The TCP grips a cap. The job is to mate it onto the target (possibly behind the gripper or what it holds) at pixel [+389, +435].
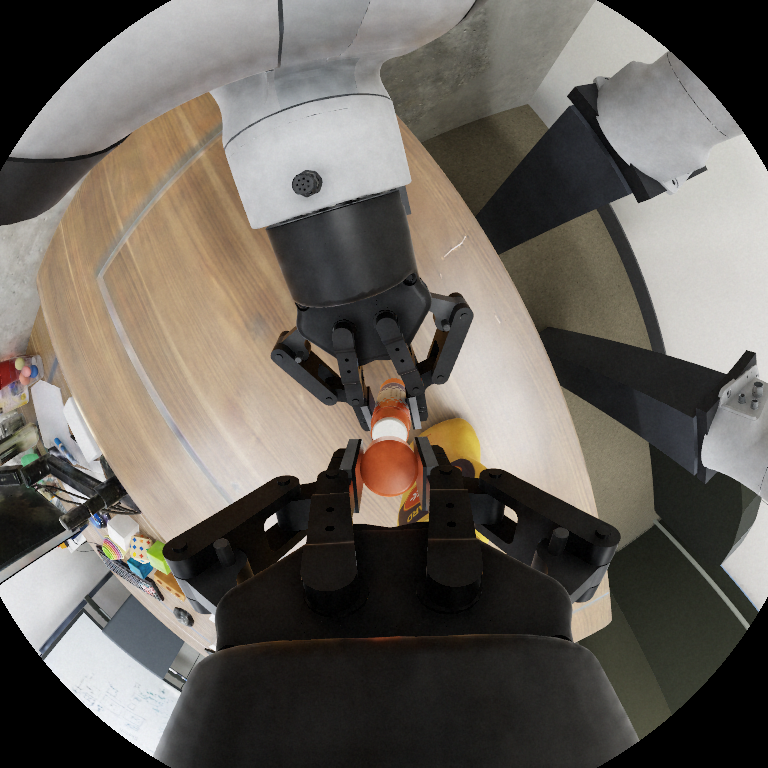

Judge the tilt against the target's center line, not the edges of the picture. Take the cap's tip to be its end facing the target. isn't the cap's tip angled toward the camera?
no
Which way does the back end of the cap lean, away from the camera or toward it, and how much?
Toward the camera, 20 degrees.
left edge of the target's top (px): [371, 432]
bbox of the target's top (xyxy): [371, 418, 406, 450]
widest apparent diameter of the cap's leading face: 51 px
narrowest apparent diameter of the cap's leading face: 49 px
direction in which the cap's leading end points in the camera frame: [0.01, 0.09, 1.00]
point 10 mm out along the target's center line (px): [388, 442]
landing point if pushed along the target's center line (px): [391, 435]
